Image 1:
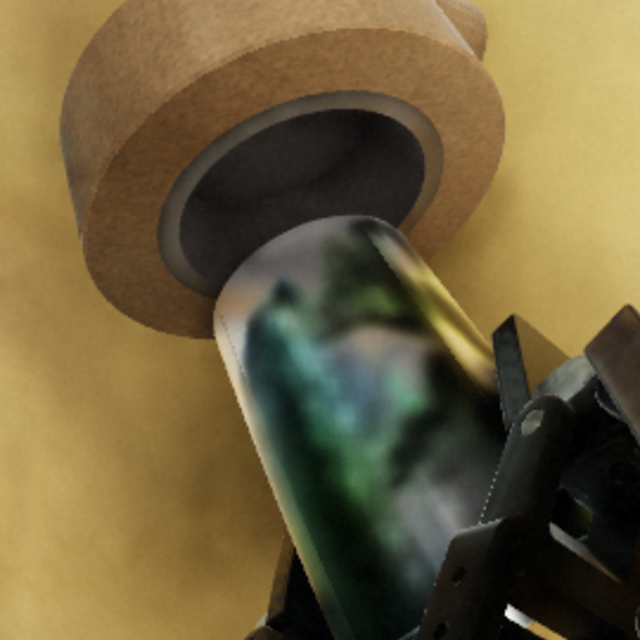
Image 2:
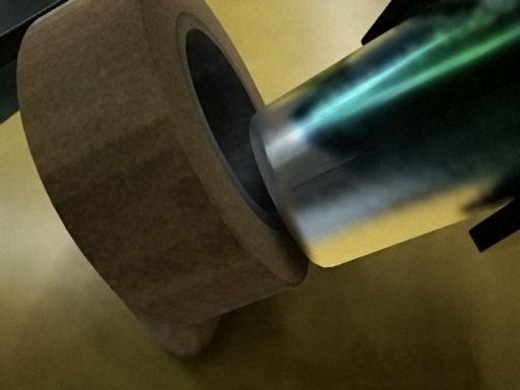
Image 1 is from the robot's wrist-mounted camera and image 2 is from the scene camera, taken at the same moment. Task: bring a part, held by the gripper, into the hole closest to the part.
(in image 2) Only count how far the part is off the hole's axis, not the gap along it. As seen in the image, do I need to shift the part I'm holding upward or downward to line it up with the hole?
upward
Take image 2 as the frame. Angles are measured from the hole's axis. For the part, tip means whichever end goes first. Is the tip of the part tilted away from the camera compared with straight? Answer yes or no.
no
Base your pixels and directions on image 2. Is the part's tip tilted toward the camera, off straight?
Yes.
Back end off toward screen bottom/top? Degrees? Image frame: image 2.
Toward screen top, 3°
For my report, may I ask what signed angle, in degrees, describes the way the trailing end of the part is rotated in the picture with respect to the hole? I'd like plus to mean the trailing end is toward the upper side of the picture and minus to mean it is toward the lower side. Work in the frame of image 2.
+3°
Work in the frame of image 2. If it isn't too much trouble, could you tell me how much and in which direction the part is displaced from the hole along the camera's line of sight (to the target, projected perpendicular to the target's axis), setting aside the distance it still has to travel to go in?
7.7 mm away from the camera
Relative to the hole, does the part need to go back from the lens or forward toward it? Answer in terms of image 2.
Forward toward the lens, 7.7 mm.
